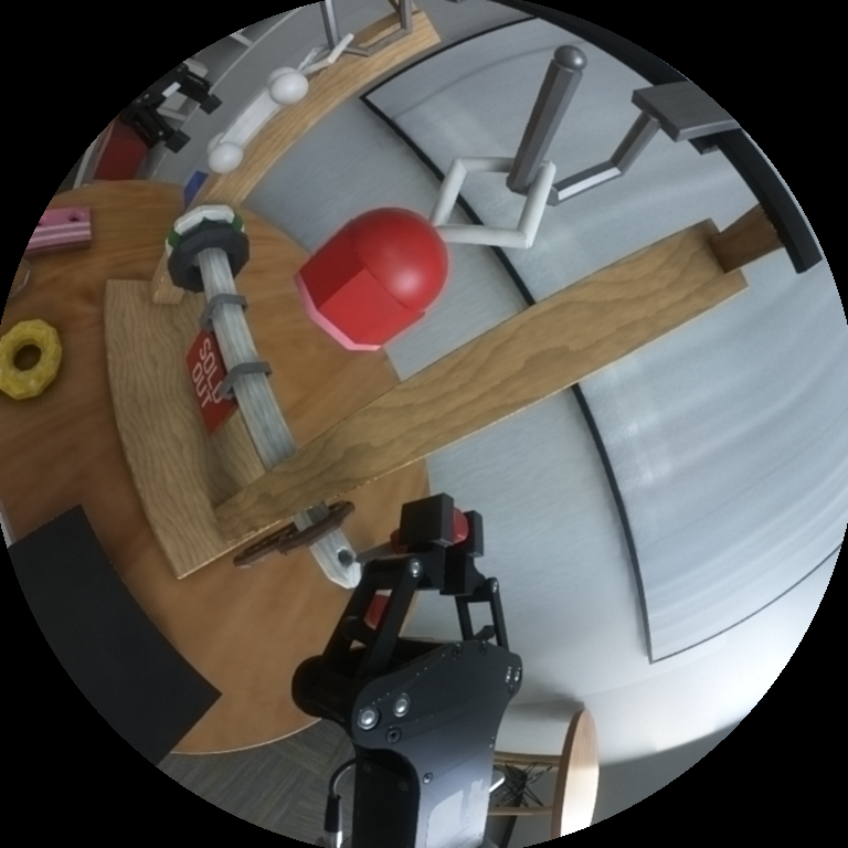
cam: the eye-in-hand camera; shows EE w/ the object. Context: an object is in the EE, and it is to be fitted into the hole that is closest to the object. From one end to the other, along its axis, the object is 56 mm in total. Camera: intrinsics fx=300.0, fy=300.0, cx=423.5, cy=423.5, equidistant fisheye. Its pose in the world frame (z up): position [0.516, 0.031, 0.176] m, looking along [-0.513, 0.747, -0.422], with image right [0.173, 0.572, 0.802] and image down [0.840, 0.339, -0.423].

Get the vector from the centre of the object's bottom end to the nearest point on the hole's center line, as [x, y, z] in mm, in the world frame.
[-2.5, -2.8, 0.0]
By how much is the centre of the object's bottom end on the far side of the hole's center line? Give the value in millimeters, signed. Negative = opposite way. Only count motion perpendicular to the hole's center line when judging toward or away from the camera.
+2.2
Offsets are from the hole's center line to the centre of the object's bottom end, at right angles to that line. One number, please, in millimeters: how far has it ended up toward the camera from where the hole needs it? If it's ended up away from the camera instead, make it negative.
-2.2 mm
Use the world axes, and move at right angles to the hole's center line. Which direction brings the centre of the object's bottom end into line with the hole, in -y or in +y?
-y
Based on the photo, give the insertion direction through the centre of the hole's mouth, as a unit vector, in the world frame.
[0.00, 0.00, -1.00]
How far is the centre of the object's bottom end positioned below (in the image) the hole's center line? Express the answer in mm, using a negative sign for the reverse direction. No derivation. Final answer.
+2.9
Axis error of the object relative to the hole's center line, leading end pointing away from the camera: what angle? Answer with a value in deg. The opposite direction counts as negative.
-1
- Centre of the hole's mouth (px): [345, 556]
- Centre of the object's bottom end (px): [356, 560]
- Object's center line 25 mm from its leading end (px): [396, 546]
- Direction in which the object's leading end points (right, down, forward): [-0.79, 0.49, 0.38]
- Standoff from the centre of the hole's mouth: 4.6 mm
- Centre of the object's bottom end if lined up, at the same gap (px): [351, 555]
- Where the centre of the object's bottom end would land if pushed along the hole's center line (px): [350, 561]
